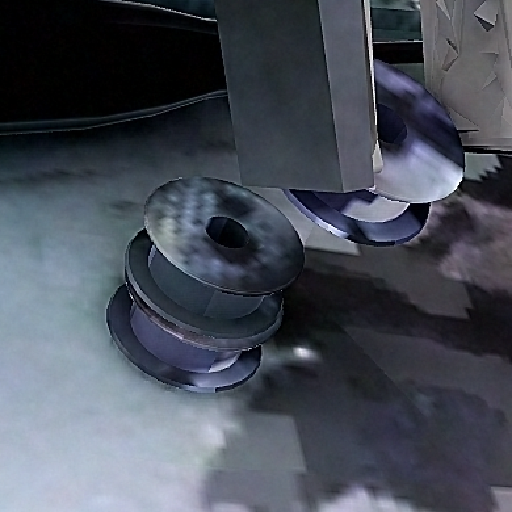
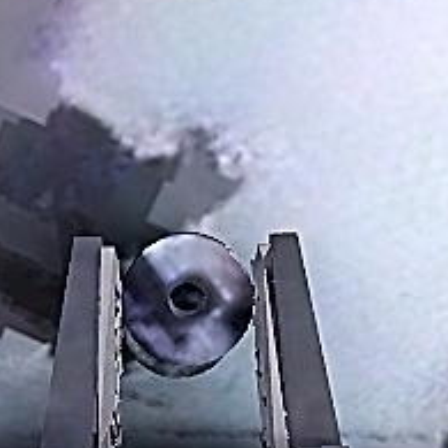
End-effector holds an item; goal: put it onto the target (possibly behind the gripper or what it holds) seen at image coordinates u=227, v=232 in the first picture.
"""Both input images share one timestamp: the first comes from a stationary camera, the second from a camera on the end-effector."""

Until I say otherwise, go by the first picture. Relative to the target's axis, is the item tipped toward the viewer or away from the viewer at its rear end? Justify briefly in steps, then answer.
If it were straight, the item would be seen about 56° from end-on
It's seen about 51° from end-on
Its rear end leans 56 - 51 = 5° toward the viewer, so its leading end points away from the viewer
Answer: Toward
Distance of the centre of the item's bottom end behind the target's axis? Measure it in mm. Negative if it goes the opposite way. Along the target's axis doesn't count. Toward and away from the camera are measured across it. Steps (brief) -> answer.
The first picture: leading end at (346, 173), target at (227, 232)
The second picture: leading end at (187, 294), target at (178, 328)
Let g be the gap along the axis, d the offset away from the first picture's camera, and s the offset to the right in the first picture
s ≈ 9.9 mm
In the first picture it looks 12.2 mm out along the axis: 0.79 g + 0.61 d - 0.02 s = 12.2
In the second picture it looks 1.5 mm across the axis (right is positive): -0.78 d - 0.63 s = 1.5
Solving: g = 23.4 mm, d = -9.9 mm
Answer: -9.9
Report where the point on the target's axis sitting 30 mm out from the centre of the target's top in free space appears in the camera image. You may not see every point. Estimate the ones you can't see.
(312, 50)
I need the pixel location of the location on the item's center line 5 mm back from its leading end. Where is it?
(367, 145)
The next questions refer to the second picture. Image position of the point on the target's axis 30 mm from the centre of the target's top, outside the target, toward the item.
(178, 383)
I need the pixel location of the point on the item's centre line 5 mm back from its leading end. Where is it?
(187, 298)
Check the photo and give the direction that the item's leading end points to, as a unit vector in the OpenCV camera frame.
[-0.03, 0.14, 0.99]
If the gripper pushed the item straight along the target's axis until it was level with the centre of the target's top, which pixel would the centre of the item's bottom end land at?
(186, 261)
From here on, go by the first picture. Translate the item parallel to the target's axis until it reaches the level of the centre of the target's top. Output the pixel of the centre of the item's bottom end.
(276, 310)
